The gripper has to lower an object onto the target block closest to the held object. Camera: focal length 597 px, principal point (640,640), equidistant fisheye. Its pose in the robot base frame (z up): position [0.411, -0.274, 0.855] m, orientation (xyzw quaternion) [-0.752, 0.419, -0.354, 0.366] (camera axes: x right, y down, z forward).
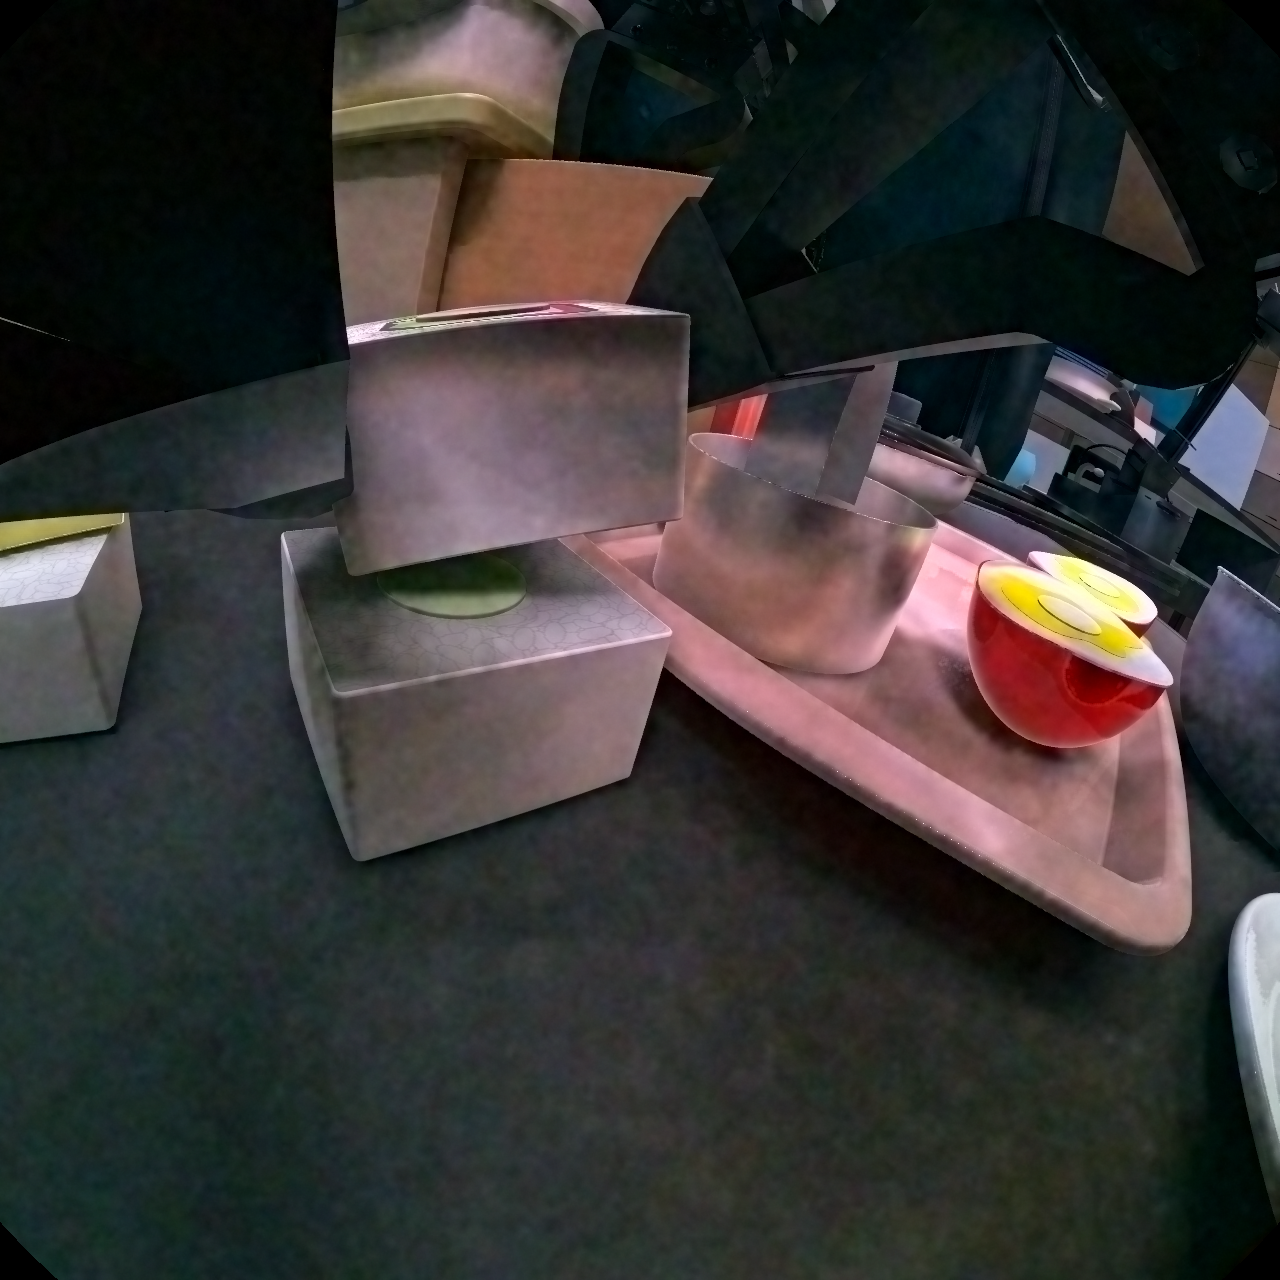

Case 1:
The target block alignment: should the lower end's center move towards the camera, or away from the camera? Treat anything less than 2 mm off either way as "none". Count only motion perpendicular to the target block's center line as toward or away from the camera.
towards

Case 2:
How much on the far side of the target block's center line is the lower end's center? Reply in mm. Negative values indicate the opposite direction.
+12.0

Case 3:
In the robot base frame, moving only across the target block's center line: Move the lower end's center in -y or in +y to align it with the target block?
-y

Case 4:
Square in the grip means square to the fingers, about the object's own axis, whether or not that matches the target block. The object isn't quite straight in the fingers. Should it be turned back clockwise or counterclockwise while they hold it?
It should be turned back counterclockwise, 16 degrees.

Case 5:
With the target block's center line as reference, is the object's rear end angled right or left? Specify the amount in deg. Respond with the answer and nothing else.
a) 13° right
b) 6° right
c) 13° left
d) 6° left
c

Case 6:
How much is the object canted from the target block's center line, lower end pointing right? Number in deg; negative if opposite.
+13

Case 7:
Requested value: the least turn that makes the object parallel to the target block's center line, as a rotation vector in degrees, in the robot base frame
[9, 10, 0]

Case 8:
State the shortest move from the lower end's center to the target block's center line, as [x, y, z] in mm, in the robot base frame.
[-11.8, -4.1, 0.0]

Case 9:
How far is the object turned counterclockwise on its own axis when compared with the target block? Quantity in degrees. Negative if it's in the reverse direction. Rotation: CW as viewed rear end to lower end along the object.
-16

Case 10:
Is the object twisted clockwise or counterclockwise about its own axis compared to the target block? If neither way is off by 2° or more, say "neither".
clockwise

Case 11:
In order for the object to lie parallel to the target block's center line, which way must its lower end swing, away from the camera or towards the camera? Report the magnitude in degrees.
towards, 3°

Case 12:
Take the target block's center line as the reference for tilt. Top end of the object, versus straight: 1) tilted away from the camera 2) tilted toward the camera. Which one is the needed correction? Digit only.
1

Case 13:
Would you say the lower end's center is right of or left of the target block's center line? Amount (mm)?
right, 3.6 mm

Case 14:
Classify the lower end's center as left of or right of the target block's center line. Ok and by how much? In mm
right, 3.6 mm

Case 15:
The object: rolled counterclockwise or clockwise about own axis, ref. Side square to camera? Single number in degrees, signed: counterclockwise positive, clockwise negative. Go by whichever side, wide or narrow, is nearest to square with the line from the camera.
+6

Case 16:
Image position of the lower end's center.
(497,491)

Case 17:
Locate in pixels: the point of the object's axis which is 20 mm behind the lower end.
(484,339)

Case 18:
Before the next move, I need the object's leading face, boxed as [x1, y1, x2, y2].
[349, 438, 686, 584]

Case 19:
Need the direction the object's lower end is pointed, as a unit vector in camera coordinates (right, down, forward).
[-0.01, 0.82, 0.58]

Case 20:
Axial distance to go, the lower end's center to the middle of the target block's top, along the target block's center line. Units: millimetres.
6.5 mm

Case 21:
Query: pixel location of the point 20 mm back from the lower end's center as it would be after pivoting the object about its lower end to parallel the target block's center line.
(523,339)

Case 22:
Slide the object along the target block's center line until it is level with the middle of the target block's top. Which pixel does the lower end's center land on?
(490,536)

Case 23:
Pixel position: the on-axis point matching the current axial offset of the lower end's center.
(463,519)
